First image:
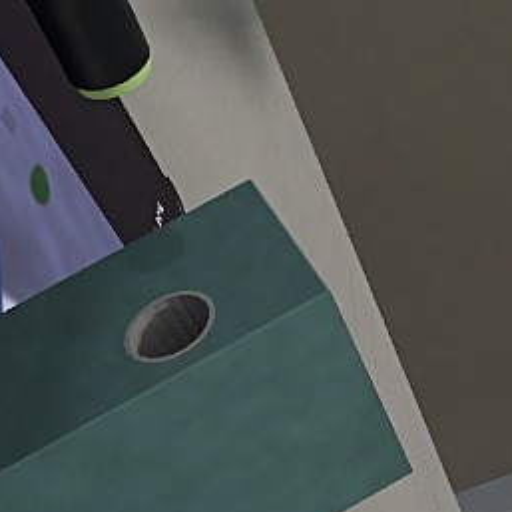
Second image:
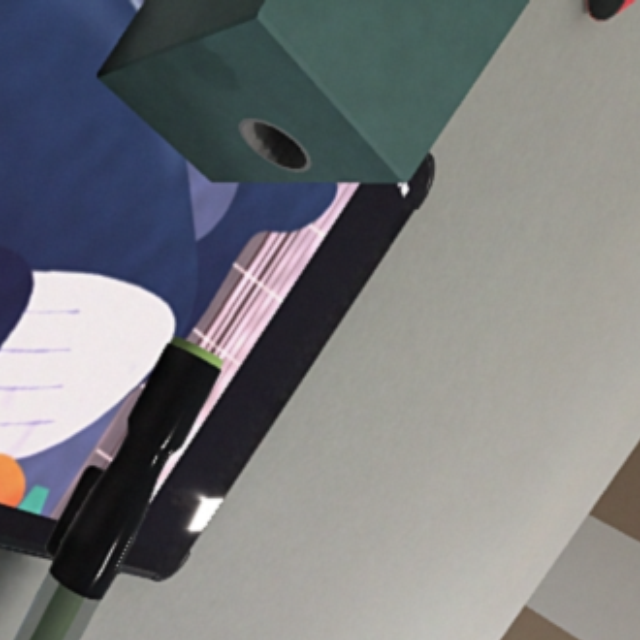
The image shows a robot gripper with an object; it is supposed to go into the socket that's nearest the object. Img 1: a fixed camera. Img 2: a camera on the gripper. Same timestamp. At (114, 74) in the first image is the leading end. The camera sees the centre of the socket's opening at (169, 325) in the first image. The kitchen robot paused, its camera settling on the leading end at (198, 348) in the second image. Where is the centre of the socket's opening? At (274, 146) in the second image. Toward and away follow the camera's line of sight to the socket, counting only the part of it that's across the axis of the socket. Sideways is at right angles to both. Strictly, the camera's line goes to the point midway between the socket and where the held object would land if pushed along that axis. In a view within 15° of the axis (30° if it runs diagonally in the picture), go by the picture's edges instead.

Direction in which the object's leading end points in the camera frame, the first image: [0.19, 0.54, 0.82]
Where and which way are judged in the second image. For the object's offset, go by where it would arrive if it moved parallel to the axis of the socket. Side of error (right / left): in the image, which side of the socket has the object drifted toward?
Right
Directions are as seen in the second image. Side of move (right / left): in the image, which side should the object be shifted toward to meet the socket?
Left
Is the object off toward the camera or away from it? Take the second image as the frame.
toward
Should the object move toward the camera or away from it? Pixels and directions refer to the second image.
away
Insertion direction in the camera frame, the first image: [0.27, 0.58, 0.76]
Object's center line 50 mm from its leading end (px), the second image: (47, 637)
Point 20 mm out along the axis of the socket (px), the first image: (94, 210)
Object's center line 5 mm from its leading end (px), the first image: (94, 33)
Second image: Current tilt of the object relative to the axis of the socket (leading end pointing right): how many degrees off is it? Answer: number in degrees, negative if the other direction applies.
-6.2
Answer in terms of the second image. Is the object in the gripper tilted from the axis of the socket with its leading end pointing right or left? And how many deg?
Left, 6.2°
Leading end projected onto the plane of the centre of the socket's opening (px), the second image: (327, 156)
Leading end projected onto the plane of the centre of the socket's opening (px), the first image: (241, 302)
